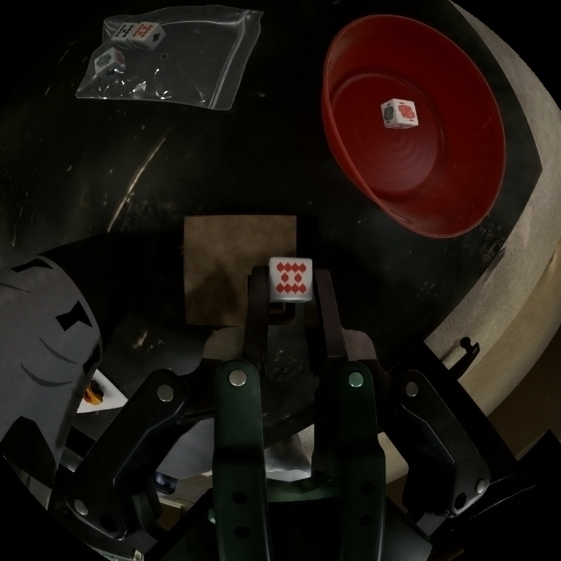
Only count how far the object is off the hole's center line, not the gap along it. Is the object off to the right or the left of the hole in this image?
The right
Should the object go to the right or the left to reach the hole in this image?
The left
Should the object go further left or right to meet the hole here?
left
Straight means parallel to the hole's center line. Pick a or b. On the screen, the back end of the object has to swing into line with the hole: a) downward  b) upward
a
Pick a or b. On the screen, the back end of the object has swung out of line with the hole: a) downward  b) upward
b
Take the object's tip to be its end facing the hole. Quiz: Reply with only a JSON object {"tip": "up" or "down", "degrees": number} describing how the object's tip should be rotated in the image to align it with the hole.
{"tip": "up", "degrees": 14}
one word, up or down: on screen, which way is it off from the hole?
up
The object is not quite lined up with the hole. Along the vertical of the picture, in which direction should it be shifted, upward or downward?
Downward
